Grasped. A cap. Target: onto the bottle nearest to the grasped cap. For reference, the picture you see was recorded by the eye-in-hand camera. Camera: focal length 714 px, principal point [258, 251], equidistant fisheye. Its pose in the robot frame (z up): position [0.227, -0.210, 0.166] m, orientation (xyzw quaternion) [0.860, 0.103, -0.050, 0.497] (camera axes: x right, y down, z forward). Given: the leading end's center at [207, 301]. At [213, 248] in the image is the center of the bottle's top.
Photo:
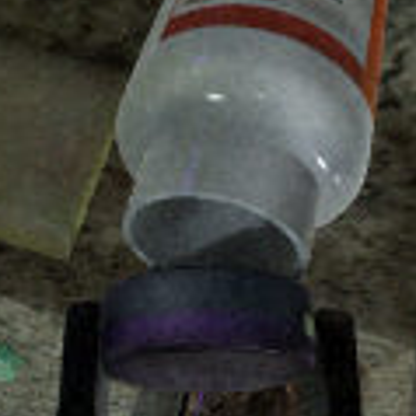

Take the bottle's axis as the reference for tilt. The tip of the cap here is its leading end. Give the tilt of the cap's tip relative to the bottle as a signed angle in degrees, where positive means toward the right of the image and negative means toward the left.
-14°

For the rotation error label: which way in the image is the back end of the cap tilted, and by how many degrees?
Right, 14°

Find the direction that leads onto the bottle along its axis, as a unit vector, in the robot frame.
[0.00, 0.00, -1.00]

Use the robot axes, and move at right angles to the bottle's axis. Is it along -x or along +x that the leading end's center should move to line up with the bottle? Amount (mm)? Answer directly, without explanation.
-x, 0.8 mm

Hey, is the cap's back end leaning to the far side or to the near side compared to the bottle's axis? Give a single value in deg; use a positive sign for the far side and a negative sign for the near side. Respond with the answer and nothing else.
7

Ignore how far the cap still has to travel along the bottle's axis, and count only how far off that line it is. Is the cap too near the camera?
No

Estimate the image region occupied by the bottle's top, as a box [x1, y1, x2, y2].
[123, 190, 309, 295]

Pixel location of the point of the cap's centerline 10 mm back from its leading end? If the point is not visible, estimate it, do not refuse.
[207, 353]

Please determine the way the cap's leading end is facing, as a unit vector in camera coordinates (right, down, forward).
[-0.03, -0.93, 0.37]

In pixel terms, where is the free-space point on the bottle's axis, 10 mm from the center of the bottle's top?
[200, 297]

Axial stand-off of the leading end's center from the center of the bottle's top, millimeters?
5.8 mm

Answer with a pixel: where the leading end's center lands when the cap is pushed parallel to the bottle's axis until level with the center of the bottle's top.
[213, 274]

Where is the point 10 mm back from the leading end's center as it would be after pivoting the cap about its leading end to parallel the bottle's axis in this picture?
[194, 350]

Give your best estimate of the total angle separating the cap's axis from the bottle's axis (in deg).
16°
